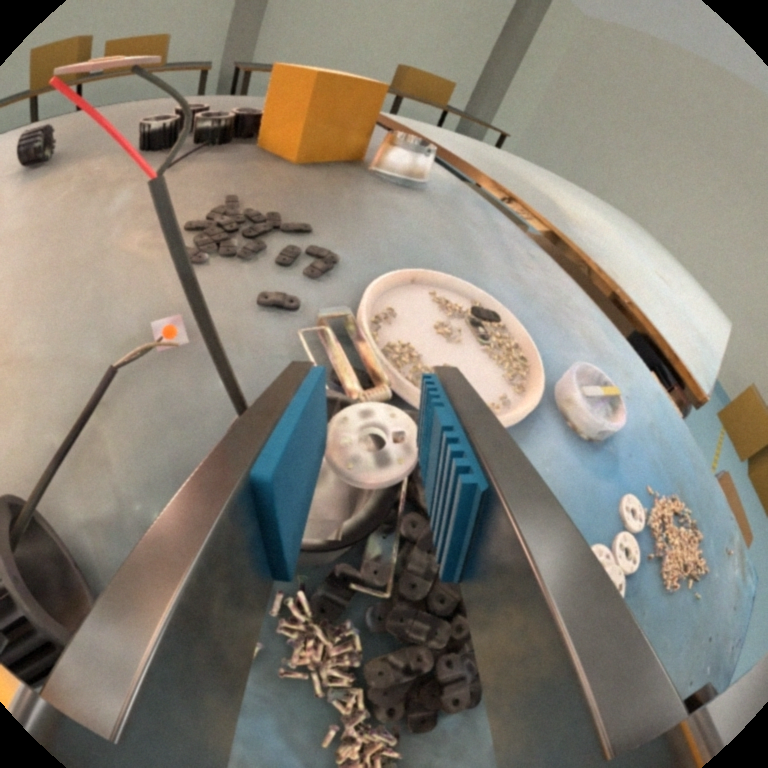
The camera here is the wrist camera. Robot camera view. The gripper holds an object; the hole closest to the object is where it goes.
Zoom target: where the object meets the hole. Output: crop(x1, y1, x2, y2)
crop(160, 300, 550, 690)
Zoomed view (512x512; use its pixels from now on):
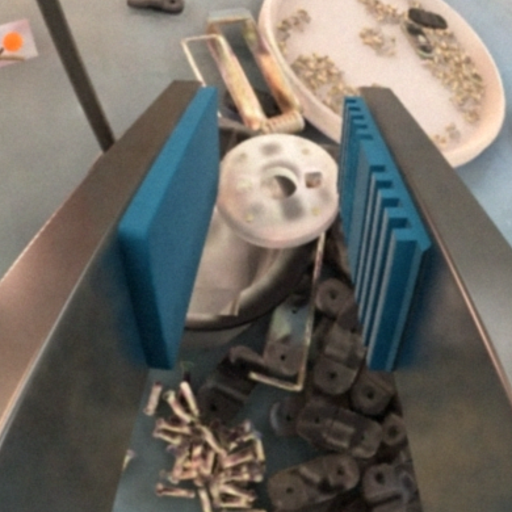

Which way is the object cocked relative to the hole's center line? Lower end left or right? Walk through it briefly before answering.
Lower end at (278, 190)
10 mm back along its center line: (278, 161)
If it were straight, that would be at (293, 166)
The difference has a component of 15.0 px left
At about 5.44 px/mm, that's 15.0 / 5.44 = 2.8 mm
Its rear end leans asin(2.8 / 10) = 16° that way, so its lower end points right
Final answer: right

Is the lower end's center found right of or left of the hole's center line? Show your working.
Lower end at (278, 190), hole at (200, 210)
Gap along the axis ≈ 8.2 mm
Pushed straight in, it lands at (267, 207)
Its miss has a component of 59.5 px right
Scale that way ≈ 4.73 px/mm
Offset = 59.5 / 4.73 = 12.6 mm
Final answer: right

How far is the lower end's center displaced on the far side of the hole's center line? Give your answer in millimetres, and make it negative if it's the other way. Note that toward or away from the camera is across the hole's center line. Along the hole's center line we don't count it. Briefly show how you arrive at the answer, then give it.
Lower end at (278, 190), hole at (200, 210)
Gap along the axis ≈ 8.2 mm
Pushed straight in, it lands at (267, 207)
Its miss has a component of 31.5 px farther from the camera
Scale that way ≈ 4.18 px/mm
Offset = 31.5 / 4.18 = 7.5 mm
Final answer: 7.5

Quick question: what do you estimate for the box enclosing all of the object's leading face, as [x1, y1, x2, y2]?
[214, 140, 341, 248]

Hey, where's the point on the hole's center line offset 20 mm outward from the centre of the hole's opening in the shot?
(215, 162)

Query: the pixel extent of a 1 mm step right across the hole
4.8

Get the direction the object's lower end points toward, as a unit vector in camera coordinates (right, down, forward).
[-0.04, 0.68, 0.74]
